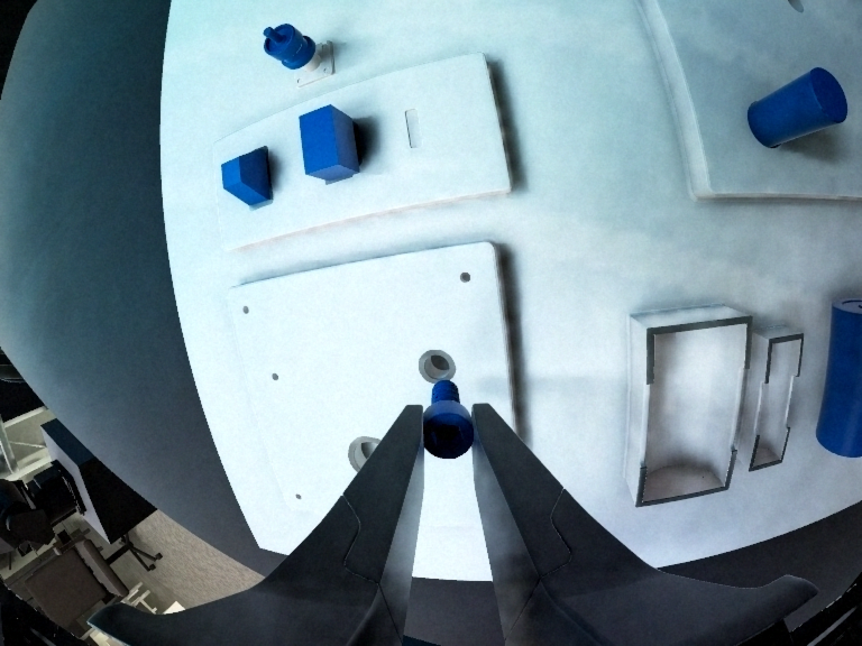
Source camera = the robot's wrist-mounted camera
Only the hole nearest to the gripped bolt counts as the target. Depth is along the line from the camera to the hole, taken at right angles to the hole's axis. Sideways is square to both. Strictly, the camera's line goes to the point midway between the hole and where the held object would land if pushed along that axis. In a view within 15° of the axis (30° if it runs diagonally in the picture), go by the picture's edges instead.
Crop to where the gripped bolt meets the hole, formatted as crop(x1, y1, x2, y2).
crop(360, 310, 500, 450)
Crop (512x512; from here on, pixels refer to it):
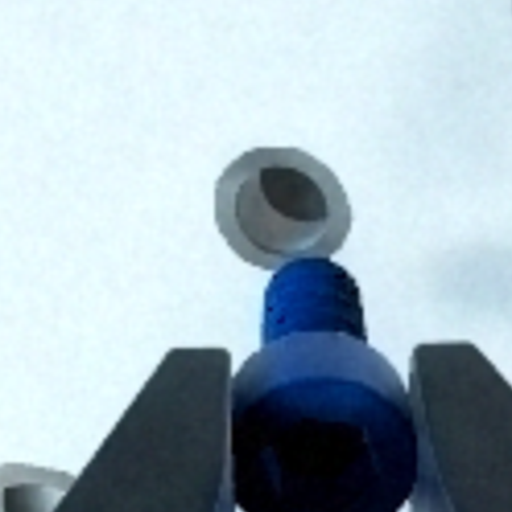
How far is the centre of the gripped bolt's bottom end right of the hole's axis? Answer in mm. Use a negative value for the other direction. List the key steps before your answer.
Leading end at (311, 300), hole at (281, 211)
Gap along the axis ≈ 13.7 mm
Pushed straight in, it lands at (341, 245)
Its miss has a component of 68.7 px right
Scale that way ≈ 10.83 px/mm
Offset = 68.7 / 10.83 = 6.3 mm
Final answer: 6.3
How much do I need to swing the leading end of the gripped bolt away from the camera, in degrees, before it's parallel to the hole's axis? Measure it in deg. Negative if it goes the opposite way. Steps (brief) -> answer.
Leading end at (311, 300)
20 mm back along its center line: (318, 407)
If it were straight, that would be at (254, 406)
The difference has a component of 28.7 px toward the camera
At about 12.39 px/mm, that's 28.7 / 12.39 = 2.3 mm
Its back end leans asin(2.3 / 20) = 7° that way, so its leading end points away from the camera
Final answer: -7
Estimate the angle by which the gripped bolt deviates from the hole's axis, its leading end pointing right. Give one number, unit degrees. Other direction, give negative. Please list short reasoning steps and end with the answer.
Leading end at (311, 300)
20 mm back along its center line: (318, 407)
If it were straight, that would be at (254, 406)
The difference has a component of 53.6 px right
At about 14.31 px/mm, that's 53.6 / 14.31 = 3.7 mm
Its back end leans asin(3.7 / 20) = 11° that way, so its leading end points left
Final answer: -11
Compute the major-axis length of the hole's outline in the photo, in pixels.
95 px
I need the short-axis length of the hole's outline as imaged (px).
87 px
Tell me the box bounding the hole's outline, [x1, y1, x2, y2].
[234, 166, 328, 255]
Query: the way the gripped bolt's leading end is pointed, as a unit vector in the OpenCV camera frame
[0.01, -0.20, 0.98]
